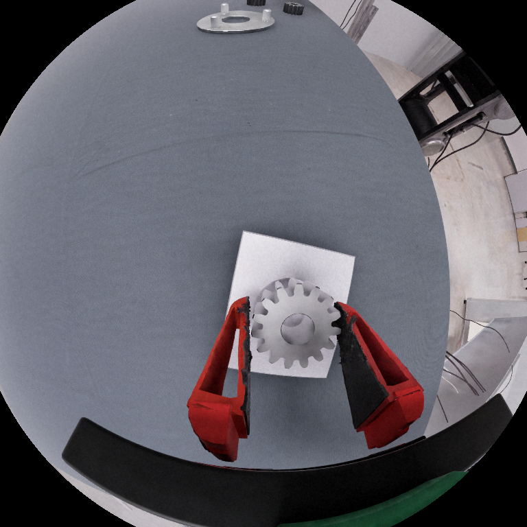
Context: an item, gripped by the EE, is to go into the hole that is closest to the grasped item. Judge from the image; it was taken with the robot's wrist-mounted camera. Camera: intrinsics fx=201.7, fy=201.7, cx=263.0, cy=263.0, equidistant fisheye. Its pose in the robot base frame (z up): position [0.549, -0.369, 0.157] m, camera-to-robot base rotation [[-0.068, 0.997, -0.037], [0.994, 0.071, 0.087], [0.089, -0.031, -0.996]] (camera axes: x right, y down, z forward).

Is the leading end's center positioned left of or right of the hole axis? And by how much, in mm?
left, 1.0 mm

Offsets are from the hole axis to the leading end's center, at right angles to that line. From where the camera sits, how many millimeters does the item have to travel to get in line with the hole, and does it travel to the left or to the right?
1.0 mm, to the right

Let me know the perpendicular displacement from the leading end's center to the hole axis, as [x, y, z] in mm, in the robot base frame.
[2.1, 1.1, 0.0]

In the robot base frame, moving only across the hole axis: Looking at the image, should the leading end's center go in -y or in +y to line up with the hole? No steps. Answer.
+y

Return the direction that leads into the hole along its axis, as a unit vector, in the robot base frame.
[0.00, 0.00, -1.00]

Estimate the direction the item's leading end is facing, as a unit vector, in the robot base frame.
[-0.06, 0.11, -0.99]

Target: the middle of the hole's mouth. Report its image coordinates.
(287, 312)

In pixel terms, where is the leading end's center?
(291, 314)

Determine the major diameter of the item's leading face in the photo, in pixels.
73 px

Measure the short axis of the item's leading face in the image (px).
69 px

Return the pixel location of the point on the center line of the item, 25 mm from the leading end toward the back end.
(297, 329)

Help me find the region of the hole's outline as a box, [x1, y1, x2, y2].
[252, 277, 319, 344]

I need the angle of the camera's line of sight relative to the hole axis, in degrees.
17°

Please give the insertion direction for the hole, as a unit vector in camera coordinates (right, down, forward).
[-0.09, 0.03, 1.00]

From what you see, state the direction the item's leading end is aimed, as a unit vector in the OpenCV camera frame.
[0.02, -0.02, 1.00]

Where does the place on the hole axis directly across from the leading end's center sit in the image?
(293, 318)

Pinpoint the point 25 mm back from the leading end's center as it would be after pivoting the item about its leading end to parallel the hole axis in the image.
(303, 326)

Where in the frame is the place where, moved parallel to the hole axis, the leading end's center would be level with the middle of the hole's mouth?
(286, 309)
